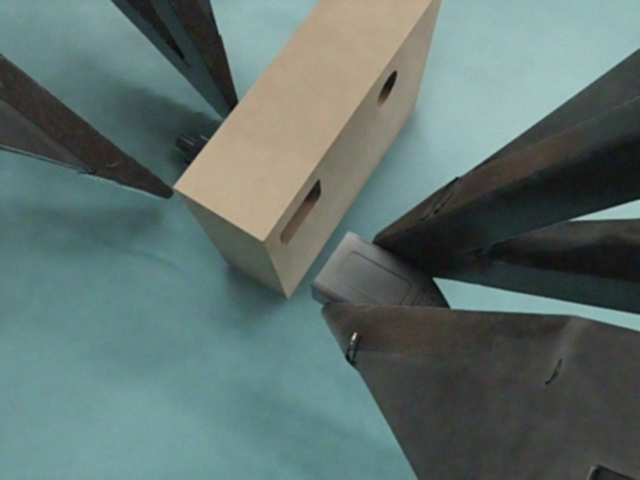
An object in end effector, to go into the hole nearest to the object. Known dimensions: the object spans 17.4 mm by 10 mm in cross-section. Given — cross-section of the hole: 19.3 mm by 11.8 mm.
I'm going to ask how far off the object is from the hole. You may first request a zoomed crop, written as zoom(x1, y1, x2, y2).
zoom(190, 90, 470, 370)
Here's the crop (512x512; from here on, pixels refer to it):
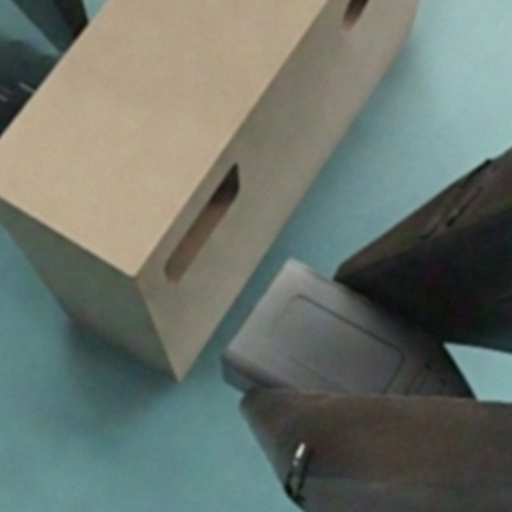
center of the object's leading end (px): [253, 317]
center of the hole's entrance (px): [203, 227]
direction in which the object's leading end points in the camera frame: [-0.84, -0.47, 0.27]
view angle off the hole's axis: 75°
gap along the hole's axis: 14.7 mm
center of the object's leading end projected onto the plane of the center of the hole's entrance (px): [161, 262]
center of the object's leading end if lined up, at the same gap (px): [289, 277]

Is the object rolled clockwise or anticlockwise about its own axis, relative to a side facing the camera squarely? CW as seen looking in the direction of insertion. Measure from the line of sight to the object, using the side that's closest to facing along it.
clockwise

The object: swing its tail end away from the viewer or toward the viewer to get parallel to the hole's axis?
away

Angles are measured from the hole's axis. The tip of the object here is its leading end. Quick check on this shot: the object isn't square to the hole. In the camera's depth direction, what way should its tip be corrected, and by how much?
Toward the camera, 4°

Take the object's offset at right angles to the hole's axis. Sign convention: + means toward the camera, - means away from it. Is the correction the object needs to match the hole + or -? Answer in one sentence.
The correction is -.

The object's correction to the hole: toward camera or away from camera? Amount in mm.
Away from camera, 9.4 mm.

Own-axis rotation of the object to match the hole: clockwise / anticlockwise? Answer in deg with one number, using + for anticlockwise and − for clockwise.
7

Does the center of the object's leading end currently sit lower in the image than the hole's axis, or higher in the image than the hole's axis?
lower

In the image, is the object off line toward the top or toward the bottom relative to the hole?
Toward the bottom

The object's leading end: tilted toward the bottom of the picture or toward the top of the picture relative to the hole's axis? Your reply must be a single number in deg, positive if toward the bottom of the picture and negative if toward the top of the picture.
1
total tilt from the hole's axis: 4°
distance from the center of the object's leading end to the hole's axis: 11.9 mm
